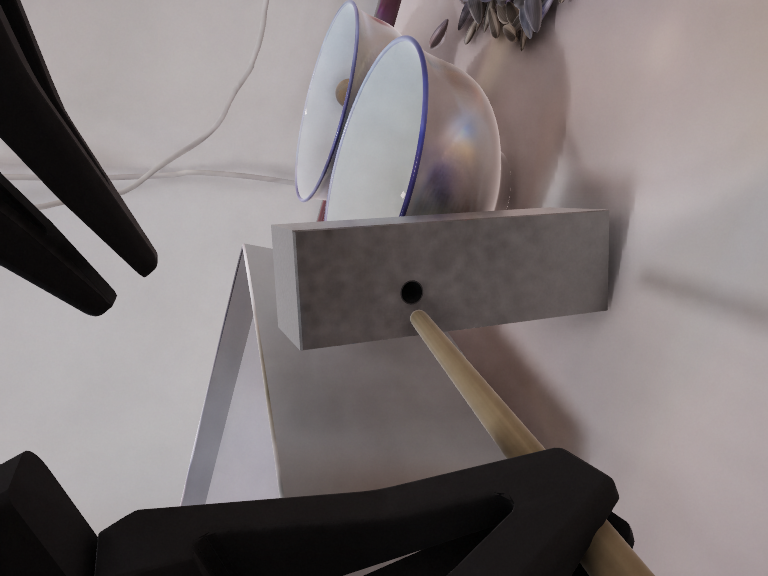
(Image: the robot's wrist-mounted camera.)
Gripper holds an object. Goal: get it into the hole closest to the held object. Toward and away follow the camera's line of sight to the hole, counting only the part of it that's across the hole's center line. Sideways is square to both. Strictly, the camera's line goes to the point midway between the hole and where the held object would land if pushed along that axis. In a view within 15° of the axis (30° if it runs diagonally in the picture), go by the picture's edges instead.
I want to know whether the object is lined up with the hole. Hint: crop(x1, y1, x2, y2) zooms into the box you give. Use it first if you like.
crop(370, 270, 470, 370)
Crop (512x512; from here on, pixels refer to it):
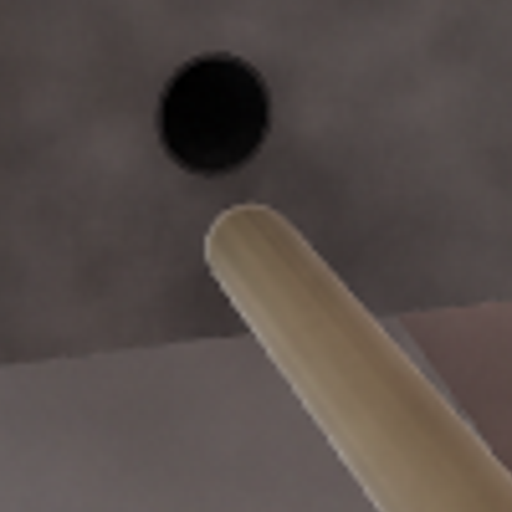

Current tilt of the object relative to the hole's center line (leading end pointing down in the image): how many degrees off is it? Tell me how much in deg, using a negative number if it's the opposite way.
-10

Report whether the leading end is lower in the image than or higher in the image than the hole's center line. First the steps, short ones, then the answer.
Leading end at [244, 240], hole at [214, 115]
Gap along the axis ≈ 11.6 mm
Pushed straight in, it lands at [175, 207]
Its miss has a component of 100.7 px down in the image
Scale that way ≈ 15.19 px/mm
Offset = 100.7 / 15.19 = 6.6 mm
Answer: Lower

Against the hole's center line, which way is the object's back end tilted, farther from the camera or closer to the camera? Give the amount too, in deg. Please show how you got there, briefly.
Leading end at [244, 240]
30 mm back along its center line: [376, 408]
If it were straight, that would be at [462, 343]
The difference has a component of 48.4 px closer to the camera
At about 16.38 px/mm, that's 48.4 / 16.38 = 3.0 mm
Its back end leans asin(3.0 / 30) = 6° that way, so its leading end points farther from the camera
Answer: 6° closer
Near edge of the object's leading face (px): [206, 223]
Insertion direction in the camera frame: [-0.34, -0.14, 0.93]
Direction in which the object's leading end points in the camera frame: [-0.19, -0.26, 0.95]
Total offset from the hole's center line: 6.6 mm
